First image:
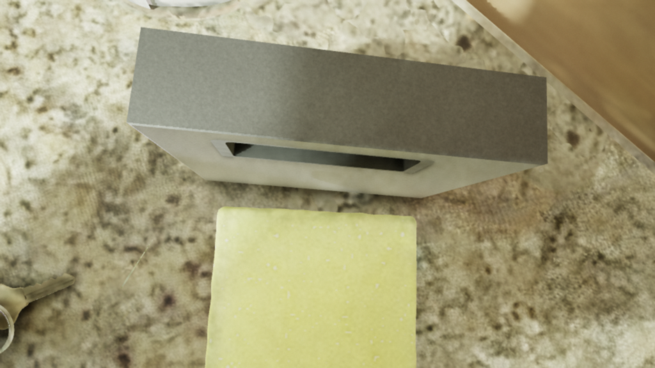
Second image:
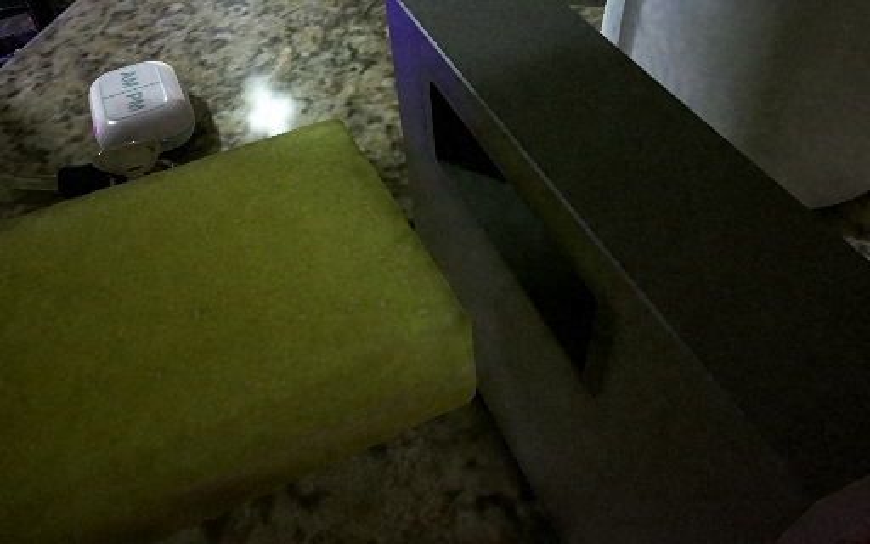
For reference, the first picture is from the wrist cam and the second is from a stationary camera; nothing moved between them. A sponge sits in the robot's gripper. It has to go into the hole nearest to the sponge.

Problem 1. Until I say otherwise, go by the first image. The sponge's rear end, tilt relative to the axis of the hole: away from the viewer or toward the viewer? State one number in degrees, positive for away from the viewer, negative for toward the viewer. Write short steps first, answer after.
If it were straight, the sponge would be seen about 86° from end-on
It's seen about 86° from end-on
Its rear end leans 86 - 86 = 0°
So: 0

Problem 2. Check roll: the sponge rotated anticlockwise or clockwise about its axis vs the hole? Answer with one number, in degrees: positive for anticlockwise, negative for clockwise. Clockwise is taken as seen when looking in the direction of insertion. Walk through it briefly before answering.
Across its leading end, its midline runs from (225, 208) to (408, 215)
Matched to the hole, that would run from (223, 207) to (406, 215)
So it's rolled about 5° anticlockwise
So: 5

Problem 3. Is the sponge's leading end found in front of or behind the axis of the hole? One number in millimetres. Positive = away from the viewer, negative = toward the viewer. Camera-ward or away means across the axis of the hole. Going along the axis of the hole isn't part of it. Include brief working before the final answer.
The first image: leading end at (317, 211), hole at (323, 158)
The second image: leading end at (403, 237), hole at (498, 212)
Let g be the gap along the axis, d the offset away from the first image's camera, and s the offset to the right in the first image
s ≈ -0.7 mm
In the first image it looks 19.9 mm out along the axis: 0.98 g + 0.21 d = 19.9
In the second image it looks -1.8 mm across the axis (down is positive): 0.73 d + 0.68 s = -1.8
Solving: g = 20.7 mm, d = -1.8 mm
So: -1.8

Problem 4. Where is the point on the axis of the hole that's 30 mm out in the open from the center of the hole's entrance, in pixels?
(317, 237)

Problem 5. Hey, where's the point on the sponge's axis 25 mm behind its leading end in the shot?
(314, 281)

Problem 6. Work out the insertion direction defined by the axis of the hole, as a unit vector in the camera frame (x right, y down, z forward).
[0.07, -0.99, 0.14]

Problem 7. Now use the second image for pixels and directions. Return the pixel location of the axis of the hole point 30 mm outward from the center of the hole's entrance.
(362, 261)

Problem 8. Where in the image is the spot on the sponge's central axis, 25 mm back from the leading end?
(283, 281)

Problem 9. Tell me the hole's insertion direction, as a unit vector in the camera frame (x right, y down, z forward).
[0.92, -0.34, 0.20]

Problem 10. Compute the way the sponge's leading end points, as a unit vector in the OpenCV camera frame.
[0.91, -0.35, 0.23]

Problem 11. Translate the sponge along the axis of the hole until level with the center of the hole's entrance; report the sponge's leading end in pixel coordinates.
(496, 203)

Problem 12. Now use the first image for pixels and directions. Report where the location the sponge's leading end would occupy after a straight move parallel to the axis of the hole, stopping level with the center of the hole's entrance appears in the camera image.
(321, 157)

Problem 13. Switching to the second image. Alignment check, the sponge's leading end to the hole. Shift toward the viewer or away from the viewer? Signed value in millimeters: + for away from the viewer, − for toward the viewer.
0.7

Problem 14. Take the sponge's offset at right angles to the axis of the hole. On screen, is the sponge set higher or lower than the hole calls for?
higher

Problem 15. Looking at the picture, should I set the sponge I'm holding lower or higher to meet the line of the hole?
lower
